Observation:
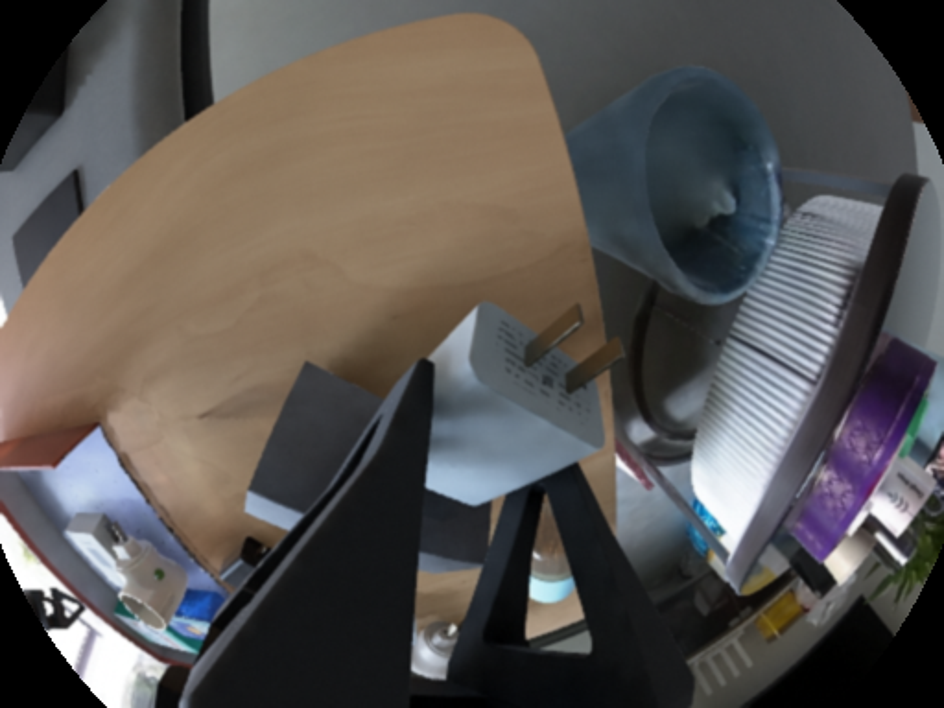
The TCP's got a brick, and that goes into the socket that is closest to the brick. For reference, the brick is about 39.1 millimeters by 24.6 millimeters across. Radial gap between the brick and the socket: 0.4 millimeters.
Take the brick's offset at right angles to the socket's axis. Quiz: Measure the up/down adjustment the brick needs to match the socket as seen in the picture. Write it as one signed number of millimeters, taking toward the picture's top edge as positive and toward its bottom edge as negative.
-2.2 mm
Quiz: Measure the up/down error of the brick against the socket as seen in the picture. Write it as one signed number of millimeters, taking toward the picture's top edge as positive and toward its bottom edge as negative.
+2.2 mm
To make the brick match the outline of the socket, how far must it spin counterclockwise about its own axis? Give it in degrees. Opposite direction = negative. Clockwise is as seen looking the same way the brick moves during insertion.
+2.9
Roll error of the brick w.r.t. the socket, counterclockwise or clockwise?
clockwise
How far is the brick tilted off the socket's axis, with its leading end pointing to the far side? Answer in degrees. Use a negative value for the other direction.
-0.5
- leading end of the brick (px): [434, 453]
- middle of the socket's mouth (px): [411, 476]
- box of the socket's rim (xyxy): [348, 423, 463, 525]
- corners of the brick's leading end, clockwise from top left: [388, 394], [488, 445], [480, 510], [365, 462]
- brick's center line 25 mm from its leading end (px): [483, 420]
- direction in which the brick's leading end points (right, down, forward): [-0.58, 0.54, 0.61]
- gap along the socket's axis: 17.5 mm
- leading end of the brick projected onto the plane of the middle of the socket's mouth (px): [409, 470]
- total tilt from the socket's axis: 0.5°
